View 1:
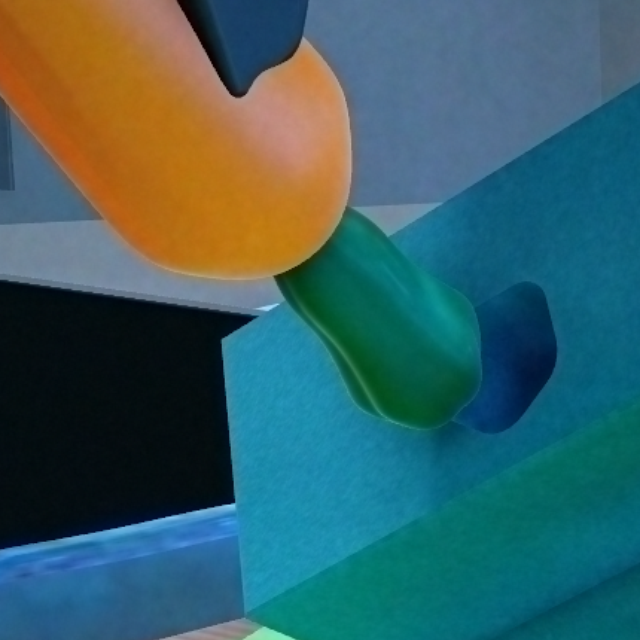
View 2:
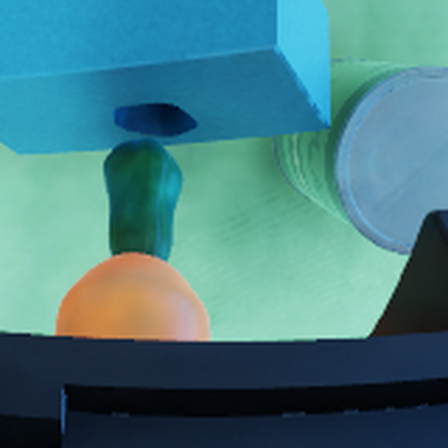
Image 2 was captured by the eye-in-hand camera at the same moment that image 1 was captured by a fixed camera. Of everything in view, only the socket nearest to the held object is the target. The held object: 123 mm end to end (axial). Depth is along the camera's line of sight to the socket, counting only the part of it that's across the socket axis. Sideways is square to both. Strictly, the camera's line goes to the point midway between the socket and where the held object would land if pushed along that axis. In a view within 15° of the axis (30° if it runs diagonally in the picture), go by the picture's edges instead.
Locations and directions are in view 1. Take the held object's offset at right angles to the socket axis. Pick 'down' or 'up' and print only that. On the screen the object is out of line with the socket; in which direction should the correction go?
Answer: up

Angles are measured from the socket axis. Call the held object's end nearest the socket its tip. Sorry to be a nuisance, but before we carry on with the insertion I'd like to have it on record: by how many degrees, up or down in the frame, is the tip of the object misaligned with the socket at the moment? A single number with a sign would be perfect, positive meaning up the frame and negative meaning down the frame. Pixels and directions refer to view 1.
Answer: -17°
